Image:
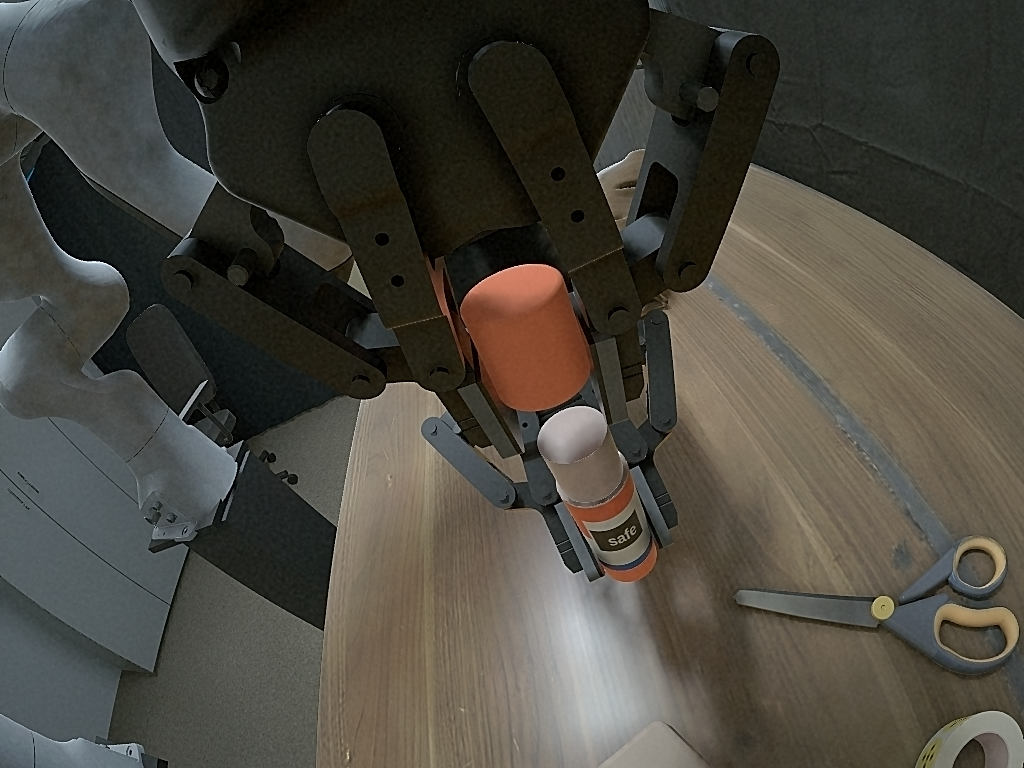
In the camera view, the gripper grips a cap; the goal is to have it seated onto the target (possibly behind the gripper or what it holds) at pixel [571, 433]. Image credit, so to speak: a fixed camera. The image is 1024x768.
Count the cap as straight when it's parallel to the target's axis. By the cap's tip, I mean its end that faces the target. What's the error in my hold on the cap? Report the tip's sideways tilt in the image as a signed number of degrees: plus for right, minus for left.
-4°
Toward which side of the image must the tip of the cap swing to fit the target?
Right
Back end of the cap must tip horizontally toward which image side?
Left
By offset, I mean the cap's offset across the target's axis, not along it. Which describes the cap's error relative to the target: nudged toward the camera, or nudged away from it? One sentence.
It's nudged toward the camera.
